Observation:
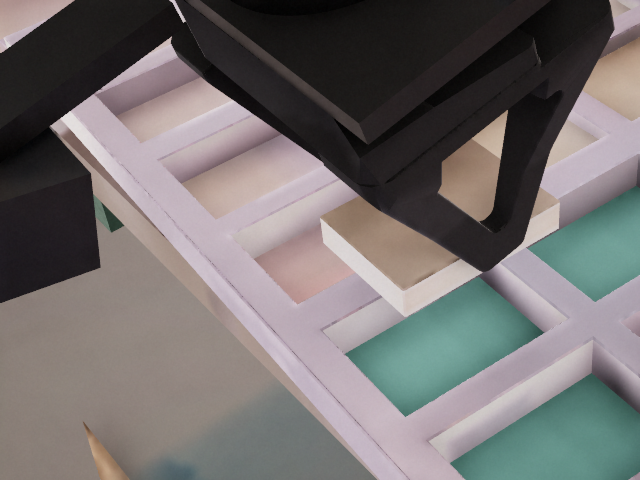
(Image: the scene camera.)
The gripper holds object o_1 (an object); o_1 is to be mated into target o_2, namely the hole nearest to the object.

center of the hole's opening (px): [443, 324]
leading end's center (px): [440, 236]
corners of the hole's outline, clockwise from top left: [321, 330], [477, 242], [569, 318], [405, 418]
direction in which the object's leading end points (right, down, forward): [0.10, 0.74, 0.66]
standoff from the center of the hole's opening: 26 mm
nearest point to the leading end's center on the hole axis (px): [438, 256]
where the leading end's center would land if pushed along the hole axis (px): [445, 303]
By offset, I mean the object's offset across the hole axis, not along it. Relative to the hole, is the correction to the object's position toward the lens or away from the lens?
Toward the lens
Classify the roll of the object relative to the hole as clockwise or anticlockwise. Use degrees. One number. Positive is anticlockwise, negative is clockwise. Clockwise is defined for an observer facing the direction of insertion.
1.2
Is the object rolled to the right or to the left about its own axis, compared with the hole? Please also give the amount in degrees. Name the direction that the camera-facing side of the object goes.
right, 1.2°
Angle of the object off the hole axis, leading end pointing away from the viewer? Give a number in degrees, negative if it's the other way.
-0.5
